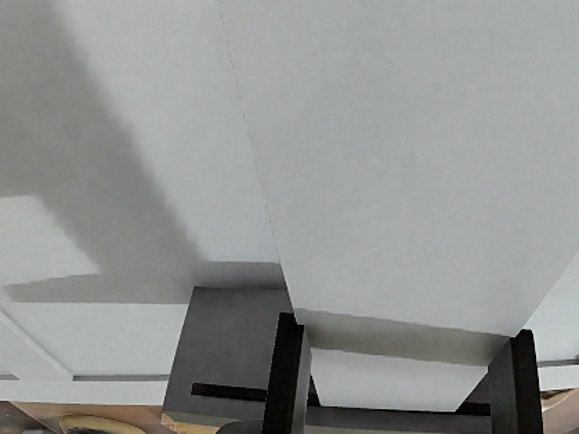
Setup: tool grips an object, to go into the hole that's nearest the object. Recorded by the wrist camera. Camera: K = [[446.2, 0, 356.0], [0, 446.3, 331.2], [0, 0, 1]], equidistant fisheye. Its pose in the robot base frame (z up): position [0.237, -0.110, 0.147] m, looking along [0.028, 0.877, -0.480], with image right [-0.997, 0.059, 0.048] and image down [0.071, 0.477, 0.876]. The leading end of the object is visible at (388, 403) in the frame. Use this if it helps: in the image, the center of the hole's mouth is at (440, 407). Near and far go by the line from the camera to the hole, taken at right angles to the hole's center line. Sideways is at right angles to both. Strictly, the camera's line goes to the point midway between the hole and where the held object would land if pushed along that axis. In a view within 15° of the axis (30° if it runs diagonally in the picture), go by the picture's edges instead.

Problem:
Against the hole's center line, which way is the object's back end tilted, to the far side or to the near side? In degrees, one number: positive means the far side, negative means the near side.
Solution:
-4
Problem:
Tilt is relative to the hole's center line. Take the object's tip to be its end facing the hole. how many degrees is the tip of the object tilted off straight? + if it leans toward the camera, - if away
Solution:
-4°
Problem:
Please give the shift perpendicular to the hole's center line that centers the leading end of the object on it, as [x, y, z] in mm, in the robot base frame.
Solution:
[-21.2, 1.6, 2.7]
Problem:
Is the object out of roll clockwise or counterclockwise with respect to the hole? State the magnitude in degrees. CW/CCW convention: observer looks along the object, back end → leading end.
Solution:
0°
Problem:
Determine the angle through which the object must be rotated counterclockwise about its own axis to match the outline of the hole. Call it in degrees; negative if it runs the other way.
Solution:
0
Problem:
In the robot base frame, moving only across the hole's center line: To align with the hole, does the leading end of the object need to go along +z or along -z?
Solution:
+z
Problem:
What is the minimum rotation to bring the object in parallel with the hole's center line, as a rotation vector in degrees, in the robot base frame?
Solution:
[4, 0, -1]
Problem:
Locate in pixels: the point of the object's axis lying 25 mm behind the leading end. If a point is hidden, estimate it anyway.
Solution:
(393, 384)
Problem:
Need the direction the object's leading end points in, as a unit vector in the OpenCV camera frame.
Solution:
[0.00, 0.41, 0.91]
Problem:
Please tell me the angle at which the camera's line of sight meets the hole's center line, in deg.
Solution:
22
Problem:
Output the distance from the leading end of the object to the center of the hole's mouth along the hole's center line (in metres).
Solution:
0.001
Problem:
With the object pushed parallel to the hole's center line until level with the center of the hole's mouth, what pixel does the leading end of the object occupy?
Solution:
(388, 404)
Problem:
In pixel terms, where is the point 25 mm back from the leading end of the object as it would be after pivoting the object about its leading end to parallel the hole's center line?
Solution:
(394, 379)
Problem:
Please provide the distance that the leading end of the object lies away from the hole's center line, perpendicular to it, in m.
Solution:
0.021
